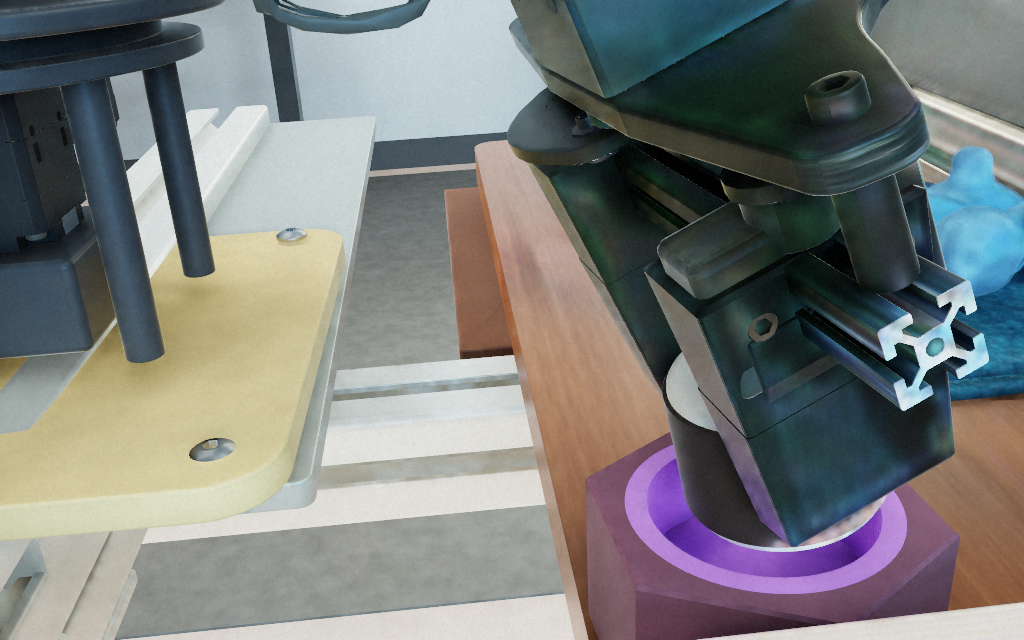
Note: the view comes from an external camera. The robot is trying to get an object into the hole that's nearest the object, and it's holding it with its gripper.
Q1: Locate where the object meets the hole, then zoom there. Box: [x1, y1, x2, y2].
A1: [520, 150, 1010, 640]
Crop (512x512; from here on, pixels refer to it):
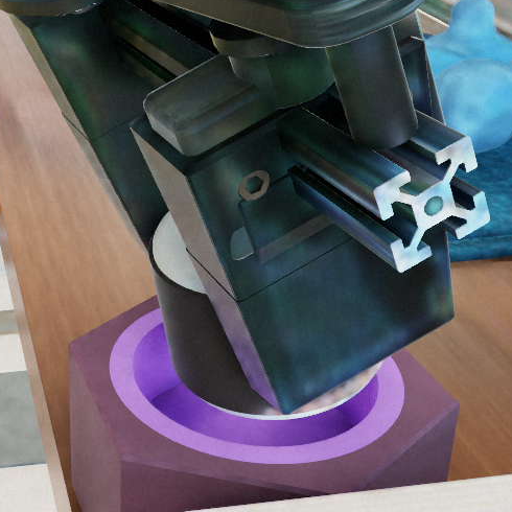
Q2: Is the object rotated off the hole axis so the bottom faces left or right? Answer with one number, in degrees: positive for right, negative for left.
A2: 10
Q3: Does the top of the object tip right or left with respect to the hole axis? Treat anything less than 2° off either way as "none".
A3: left
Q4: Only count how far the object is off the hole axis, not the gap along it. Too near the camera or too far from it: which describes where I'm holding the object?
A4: Too near the camera.
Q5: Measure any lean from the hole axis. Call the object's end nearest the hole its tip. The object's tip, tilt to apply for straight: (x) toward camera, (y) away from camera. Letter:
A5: x
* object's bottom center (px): (277, 355)
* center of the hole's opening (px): (252, 368)
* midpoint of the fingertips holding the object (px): (275, 300)
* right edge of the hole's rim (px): (378, 383)
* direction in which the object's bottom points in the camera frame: [0.25, 0.86, 0.44]
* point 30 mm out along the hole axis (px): (263, 200)
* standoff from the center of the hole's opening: 4.1 mm
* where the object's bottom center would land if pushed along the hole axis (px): (275, 377)
